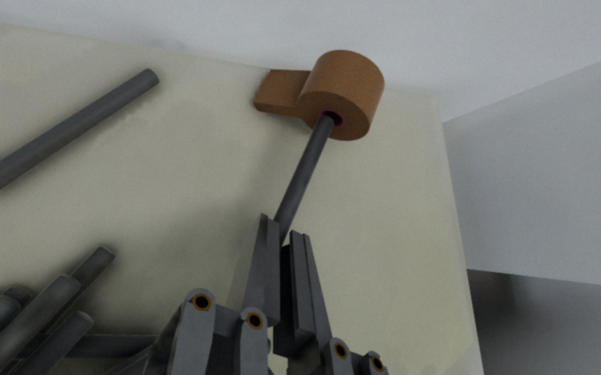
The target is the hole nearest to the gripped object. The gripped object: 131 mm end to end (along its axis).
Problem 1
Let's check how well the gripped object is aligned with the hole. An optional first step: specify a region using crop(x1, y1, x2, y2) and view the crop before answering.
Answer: crop(270, 70, 370, 170)
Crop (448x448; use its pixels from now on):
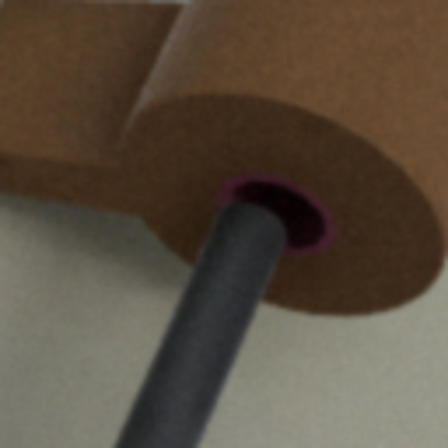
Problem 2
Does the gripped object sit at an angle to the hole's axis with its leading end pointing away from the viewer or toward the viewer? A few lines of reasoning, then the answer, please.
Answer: If it were straight, the gripped object would be seen about 57° from end-on
It's seen about 60° from end-on
Its rear end leans 60 - 57 = 3° away from the viewer, so its leading end points toward the viewer
Final answer: Toward
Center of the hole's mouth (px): (276, 216)
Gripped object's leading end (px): (254, 219)
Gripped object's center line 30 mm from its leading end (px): (179, 392)
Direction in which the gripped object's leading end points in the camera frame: [0.38, -0.88, 0.28]
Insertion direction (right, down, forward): [0.37, -0.87, 0.32]
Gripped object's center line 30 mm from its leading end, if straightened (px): (181, 389)
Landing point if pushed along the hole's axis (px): (259, 209)
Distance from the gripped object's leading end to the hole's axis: 2.7 mm
